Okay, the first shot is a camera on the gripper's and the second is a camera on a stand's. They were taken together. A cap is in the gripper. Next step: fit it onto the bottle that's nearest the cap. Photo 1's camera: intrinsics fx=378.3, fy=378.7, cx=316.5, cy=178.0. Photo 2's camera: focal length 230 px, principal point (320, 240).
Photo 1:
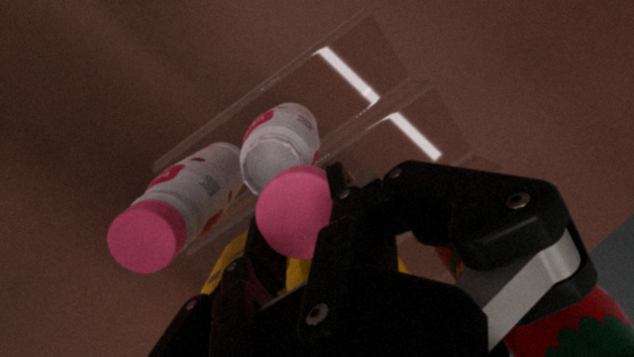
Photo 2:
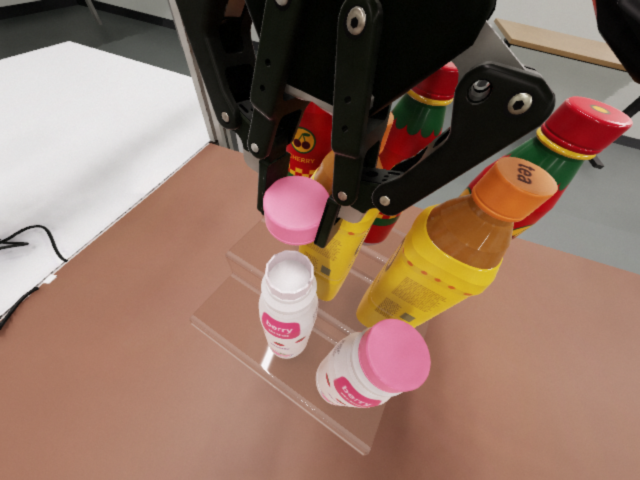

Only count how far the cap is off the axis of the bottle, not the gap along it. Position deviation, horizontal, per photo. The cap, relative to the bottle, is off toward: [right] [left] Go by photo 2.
Right

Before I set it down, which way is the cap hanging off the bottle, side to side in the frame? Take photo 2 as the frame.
Right

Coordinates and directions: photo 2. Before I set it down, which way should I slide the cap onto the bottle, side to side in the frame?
Left

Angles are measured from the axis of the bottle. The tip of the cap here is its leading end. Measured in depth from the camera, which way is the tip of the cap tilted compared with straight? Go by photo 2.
Away from the camera

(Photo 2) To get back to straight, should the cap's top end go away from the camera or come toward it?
Away

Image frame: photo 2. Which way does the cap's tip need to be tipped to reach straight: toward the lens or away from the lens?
Toward the lens, by 7°.

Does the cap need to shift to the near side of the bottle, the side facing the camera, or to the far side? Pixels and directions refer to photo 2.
near

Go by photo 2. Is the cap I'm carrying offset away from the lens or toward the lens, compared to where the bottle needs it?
It's offset away from the lens.

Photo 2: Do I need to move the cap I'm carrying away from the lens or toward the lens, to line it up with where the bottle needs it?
I need to move it toward the lens.
